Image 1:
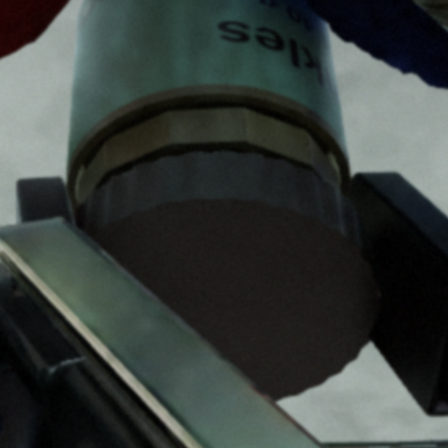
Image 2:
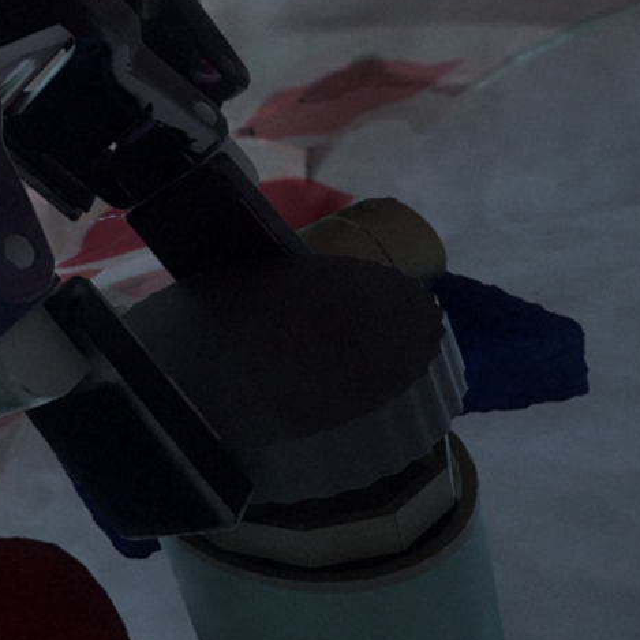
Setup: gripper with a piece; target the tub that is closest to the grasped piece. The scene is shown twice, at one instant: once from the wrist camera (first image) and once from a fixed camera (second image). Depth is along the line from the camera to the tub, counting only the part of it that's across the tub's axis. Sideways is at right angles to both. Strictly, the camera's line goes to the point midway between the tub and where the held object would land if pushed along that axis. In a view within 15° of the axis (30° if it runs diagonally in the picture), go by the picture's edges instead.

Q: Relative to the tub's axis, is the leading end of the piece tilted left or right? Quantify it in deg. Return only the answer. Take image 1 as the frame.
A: 0°
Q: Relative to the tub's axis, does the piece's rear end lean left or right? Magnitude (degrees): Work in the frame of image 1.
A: 0°
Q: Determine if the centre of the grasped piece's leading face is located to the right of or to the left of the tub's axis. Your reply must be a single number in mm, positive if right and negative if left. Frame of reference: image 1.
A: 0.3
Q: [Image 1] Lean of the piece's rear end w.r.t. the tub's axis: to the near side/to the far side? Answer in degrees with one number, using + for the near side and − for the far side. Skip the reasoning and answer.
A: 6
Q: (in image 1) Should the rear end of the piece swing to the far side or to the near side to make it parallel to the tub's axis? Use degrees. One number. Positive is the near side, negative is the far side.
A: -6
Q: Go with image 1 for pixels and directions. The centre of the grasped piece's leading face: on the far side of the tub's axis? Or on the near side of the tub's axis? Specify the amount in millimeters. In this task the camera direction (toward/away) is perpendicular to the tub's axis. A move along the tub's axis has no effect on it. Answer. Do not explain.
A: near side, 0.5 mm
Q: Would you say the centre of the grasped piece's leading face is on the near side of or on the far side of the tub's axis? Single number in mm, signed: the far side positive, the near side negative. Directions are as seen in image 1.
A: -0.5
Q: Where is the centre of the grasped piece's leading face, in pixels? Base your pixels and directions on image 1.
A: (209, 267)
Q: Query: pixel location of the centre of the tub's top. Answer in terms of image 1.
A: (206, 232)
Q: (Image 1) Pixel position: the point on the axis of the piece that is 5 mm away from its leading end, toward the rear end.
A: (210, 291)
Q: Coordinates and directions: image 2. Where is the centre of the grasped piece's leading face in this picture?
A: (257, 385)
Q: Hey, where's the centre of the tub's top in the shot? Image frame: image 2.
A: (271, 423)
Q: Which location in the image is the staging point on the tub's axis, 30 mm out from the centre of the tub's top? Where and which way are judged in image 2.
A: (228, 271)
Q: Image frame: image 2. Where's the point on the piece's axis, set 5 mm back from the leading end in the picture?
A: (246, 361)
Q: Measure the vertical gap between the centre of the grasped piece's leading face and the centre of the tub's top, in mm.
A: 7.7 mm
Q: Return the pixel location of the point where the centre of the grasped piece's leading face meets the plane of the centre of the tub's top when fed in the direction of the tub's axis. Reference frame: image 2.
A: (268, 421)
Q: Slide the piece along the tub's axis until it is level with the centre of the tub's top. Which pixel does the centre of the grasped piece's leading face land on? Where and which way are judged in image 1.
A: (208, 230)
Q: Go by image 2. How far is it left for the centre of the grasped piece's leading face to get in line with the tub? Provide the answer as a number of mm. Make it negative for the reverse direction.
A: -0.4
